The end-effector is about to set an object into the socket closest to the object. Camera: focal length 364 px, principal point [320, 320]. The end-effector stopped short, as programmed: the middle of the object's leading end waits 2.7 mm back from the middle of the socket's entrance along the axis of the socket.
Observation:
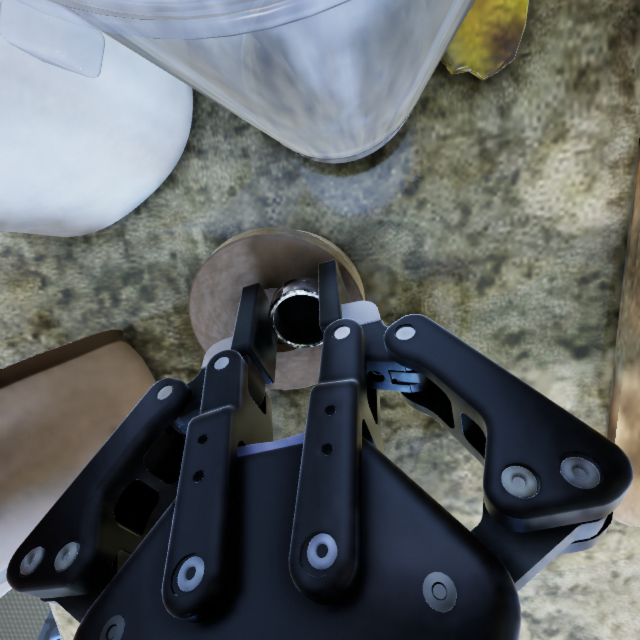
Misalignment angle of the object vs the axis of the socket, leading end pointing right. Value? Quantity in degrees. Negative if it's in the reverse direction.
-2.7
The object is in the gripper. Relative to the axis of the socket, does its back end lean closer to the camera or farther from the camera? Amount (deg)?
1.9° farther
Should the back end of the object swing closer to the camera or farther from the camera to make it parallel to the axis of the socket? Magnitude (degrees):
1.9° closer
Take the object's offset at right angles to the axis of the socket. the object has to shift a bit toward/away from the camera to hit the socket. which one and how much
away, 12.3 mm
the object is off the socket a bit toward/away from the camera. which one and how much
toward, 12.3 mm
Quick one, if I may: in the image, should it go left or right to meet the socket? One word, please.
left
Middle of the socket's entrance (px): [276, 321]
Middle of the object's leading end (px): [304, 306]
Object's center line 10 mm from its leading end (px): [302, 319]
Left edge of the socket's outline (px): [240, 312]
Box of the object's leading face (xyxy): [271, 277, 336, 333]
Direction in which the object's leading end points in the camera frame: [0.01, -0.54, 0.84]
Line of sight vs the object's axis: 30.5°
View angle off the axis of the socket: 31.6°
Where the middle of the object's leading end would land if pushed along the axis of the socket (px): [304, 304]
